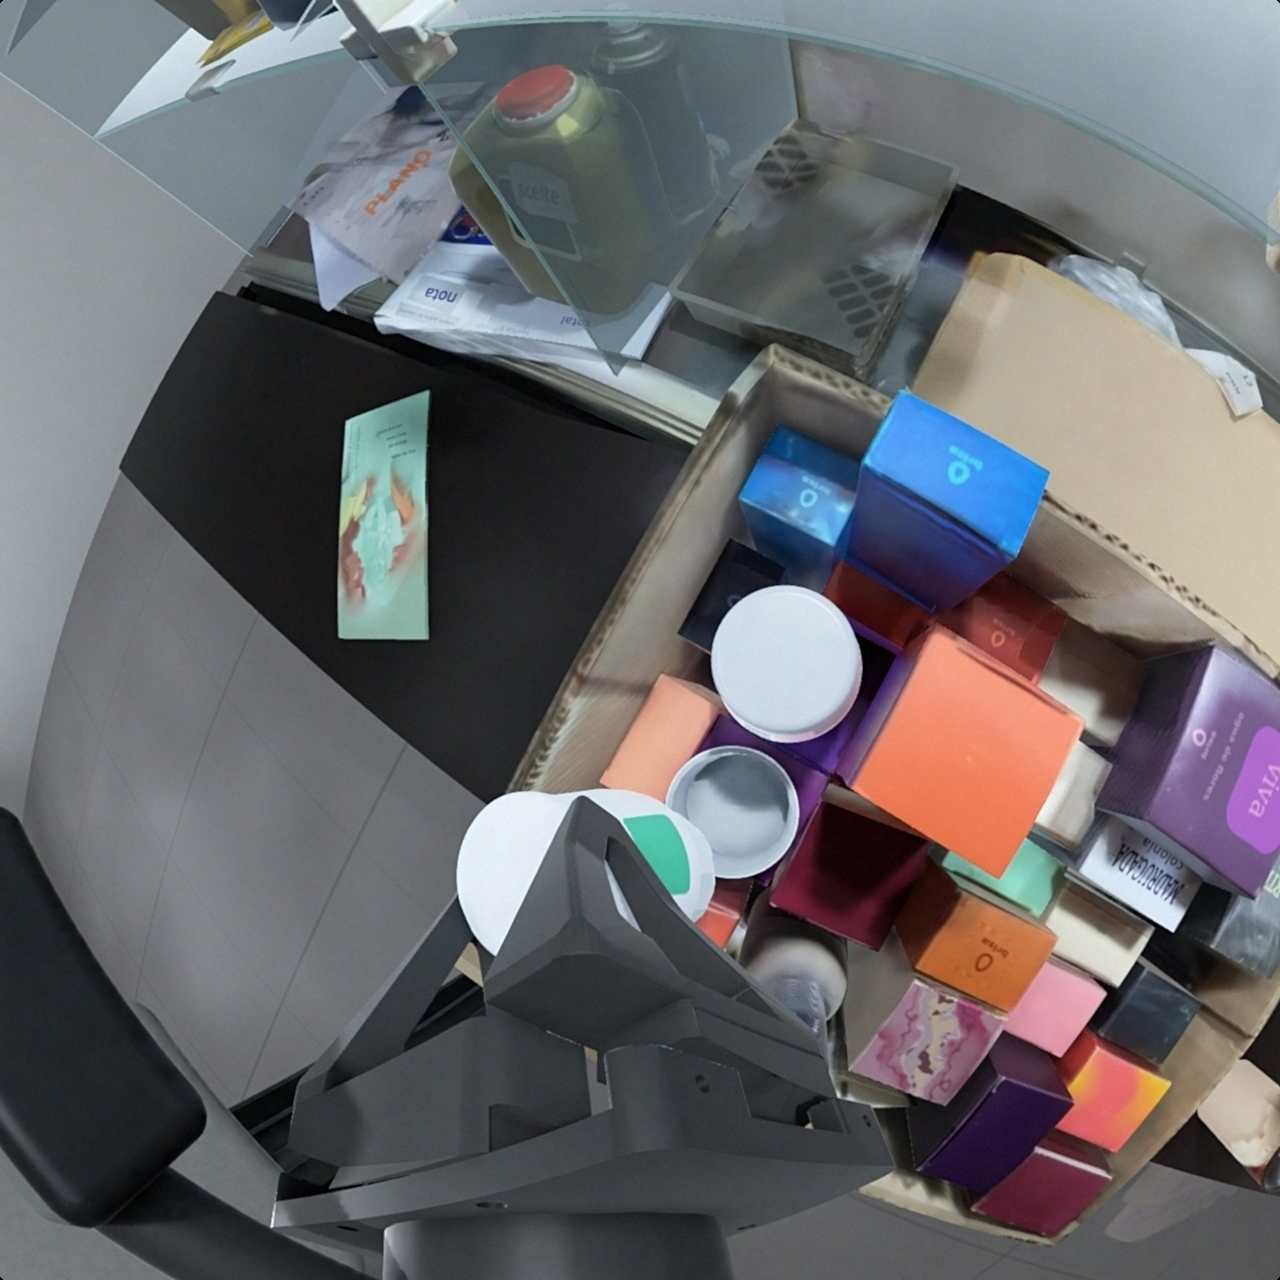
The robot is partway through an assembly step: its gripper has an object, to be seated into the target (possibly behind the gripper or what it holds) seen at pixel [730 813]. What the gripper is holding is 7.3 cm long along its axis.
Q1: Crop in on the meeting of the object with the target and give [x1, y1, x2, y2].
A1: [510, 680, 940, 1110]
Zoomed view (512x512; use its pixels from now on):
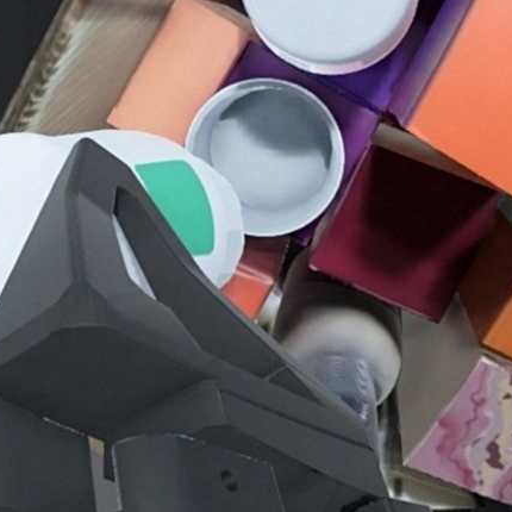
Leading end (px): (172,230)
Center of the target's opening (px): (263,158)
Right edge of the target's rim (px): (336,158)
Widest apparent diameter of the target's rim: 144 px
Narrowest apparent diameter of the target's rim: 140 px
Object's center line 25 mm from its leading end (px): (126,233)
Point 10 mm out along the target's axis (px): (259,163)
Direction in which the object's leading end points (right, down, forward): [0.50, 0.29, 0.82]
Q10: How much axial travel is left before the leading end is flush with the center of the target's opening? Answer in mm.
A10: Unclear when looking along the axis: roughly 33 to 59 mm. A look from the side would settle it.
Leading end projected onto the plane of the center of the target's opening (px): (199,204)
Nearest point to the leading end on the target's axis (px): (246,178)
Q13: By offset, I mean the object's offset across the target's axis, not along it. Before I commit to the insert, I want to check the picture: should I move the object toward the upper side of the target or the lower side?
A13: Move it toward the upper side in the picture.
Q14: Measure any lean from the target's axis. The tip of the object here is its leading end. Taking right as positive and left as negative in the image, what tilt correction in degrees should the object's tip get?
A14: -15°
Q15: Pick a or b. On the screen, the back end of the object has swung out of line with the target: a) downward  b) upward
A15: b
